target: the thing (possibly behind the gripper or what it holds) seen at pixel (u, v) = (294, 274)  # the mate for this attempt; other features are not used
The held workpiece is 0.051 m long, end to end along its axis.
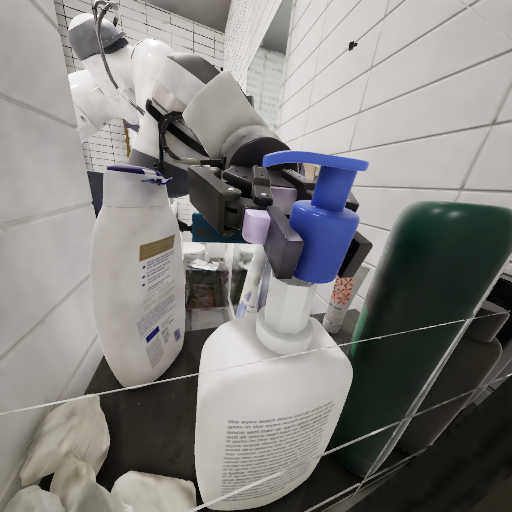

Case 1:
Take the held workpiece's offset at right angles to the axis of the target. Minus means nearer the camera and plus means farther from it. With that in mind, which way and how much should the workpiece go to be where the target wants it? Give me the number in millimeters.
-4.9 mm
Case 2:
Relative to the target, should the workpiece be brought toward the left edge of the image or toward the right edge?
It should be brought toward the left edge.
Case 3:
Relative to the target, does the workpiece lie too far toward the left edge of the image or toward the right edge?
It lies too far toward the right edge.
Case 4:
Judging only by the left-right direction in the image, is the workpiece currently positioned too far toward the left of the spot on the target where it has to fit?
No
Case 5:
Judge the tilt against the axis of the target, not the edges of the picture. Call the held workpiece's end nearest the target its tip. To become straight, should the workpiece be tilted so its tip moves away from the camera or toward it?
It should be tilted so its tip moves toward the camera.
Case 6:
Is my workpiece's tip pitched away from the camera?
Yes.
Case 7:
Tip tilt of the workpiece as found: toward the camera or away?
As found, the tip is tilted 8.9° away from the camera.
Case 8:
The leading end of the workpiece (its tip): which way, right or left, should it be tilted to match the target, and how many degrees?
Right, 3.7°
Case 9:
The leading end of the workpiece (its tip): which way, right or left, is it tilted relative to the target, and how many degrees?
Left, 3.7°
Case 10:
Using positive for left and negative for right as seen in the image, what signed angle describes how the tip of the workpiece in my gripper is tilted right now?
3.7°
